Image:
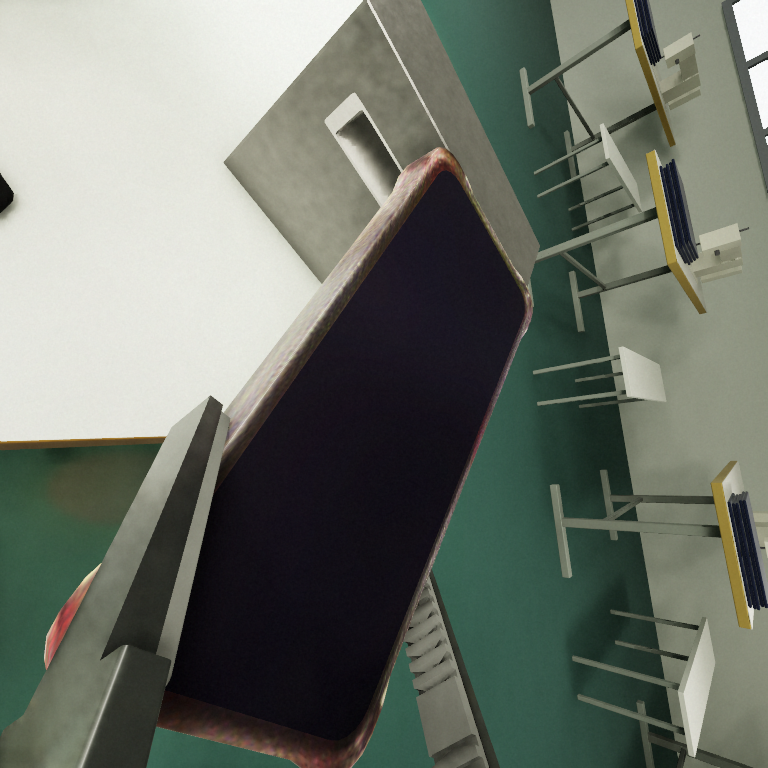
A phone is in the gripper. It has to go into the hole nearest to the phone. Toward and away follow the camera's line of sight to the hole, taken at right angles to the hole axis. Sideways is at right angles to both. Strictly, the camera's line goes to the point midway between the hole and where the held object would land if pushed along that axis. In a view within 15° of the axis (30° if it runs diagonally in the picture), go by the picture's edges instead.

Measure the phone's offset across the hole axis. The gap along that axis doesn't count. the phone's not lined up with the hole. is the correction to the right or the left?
to the left
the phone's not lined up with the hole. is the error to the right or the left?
to the right
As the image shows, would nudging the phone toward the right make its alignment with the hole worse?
Yes
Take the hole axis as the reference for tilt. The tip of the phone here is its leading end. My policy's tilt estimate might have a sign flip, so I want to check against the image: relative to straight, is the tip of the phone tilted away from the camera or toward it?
The tip is tilted toward the camera.
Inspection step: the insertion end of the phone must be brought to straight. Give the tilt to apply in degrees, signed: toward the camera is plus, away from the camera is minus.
-9°
